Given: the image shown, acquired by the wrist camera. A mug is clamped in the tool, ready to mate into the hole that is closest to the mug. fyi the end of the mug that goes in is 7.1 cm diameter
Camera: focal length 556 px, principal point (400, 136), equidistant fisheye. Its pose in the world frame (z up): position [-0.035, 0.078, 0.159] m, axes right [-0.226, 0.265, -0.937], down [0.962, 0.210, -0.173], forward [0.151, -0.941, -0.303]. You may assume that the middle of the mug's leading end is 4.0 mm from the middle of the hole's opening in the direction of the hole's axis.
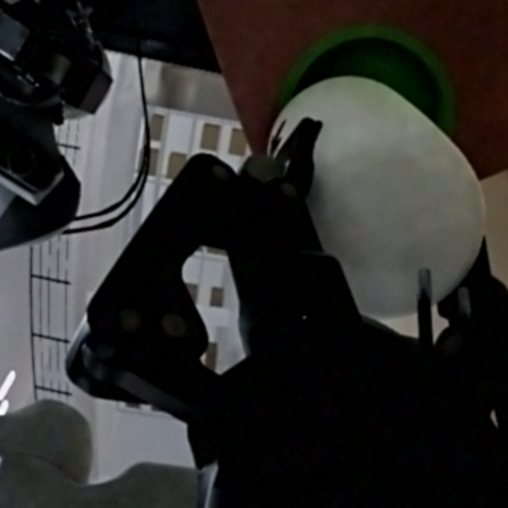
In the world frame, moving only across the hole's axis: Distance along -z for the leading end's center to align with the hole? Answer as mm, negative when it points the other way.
7.8

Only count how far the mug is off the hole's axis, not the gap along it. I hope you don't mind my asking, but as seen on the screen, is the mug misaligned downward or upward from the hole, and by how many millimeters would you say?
Downward, 15.2 mm

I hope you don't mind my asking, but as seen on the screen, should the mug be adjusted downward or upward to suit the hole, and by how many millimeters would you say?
Upward, 15.2 mm

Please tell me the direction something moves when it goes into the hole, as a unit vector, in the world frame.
[0.00, -1.00, 0.00]

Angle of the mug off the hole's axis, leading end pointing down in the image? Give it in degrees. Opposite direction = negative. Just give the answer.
-2.4

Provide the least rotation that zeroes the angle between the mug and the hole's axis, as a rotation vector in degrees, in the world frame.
[-1, 0, 3]

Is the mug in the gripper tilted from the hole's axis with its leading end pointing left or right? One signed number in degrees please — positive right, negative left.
2.0

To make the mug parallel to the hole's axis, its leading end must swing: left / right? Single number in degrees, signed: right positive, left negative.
-2.0

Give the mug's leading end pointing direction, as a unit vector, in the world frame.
[-0.05, -1.00, -0.02]
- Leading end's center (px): (346, 153)
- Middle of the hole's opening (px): (369, 117)
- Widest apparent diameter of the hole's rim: 159 px
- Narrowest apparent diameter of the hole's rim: 152 px
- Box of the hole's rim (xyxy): [289, 37, 444, 193]
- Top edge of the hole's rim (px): (368, 37)
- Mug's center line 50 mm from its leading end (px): (365, 191)
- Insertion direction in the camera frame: [-0.27, -0.21, 0.94]
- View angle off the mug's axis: 18.4 degrees
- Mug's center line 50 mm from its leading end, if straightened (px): (370, 186)
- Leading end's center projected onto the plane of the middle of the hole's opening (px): (345, 151)
